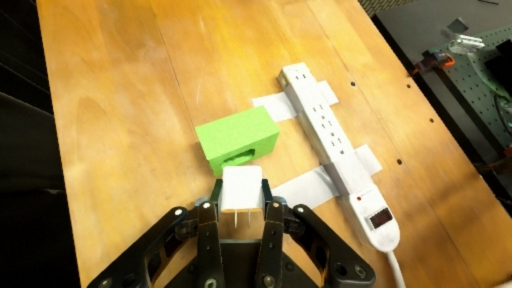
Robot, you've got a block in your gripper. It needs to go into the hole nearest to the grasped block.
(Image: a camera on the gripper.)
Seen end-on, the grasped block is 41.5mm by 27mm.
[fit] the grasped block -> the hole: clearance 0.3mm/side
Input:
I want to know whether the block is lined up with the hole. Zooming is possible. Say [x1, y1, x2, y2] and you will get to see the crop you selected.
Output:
[190, 120, 320, 250]
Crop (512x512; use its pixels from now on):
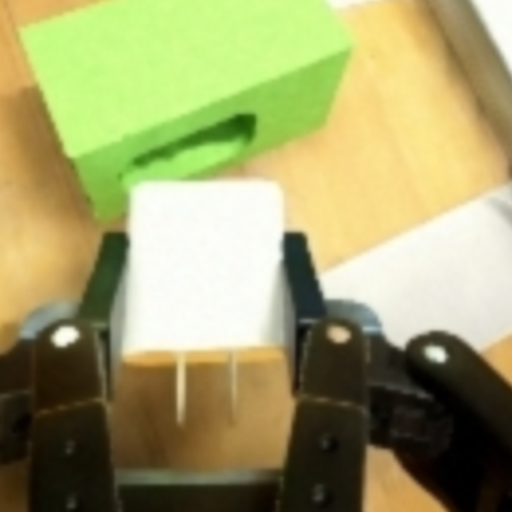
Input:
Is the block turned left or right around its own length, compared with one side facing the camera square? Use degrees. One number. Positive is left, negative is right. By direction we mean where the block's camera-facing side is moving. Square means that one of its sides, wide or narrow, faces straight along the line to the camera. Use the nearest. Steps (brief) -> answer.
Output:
Across its leading end, its midline runs from (131, 198) to (279, 196)
Square to the camera, that would run from (131, 199) to (279, 196)
So it's rolled about 0°
=> 0
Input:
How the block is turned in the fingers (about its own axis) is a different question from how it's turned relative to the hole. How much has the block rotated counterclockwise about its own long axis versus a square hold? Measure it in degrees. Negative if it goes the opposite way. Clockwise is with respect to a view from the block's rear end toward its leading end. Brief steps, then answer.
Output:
Across its leading end, its midline runs from (131, 198) to (279, 196)
Square in the fingers, that would run from (131, 199) to (279, 196)
So it's rolled about 0°
=> 0
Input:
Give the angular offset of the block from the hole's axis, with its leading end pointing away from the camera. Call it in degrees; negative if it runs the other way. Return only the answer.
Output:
+4
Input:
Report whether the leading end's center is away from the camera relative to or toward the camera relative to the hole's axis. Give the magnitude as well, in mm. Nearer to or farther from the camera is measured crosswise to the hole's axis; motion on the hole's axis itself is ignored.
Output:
Hard to tell from this view: somewhere between 3.0 mm toward and 10.0 mm away. A closer look or another angle would help.
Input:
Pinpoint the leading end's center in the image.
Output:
(206, 197)
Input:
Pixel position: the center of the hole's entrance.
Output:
(190, 155)
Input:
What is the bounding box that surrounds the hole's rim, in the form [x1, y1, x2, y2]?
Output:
[119, 113, 256, 194]
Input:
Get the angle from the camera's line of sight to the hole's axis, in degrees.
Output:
68 degrees
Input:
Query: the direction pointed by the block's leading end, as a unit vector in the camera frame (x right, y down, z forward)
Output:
[-0.04, -0.87, 0.48]
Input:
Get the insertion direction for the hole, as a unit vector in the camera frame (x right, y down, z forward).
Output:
[-0.45, -0.79, 0.41]
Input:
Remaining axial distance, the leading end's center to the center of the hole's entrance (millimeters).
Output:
13.9 mm
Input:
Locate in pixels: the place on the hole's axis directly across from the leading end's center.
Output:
(210, 196)
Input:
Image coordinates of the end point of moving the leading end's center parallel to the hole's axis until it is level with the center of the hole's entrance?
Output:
(186, 156)
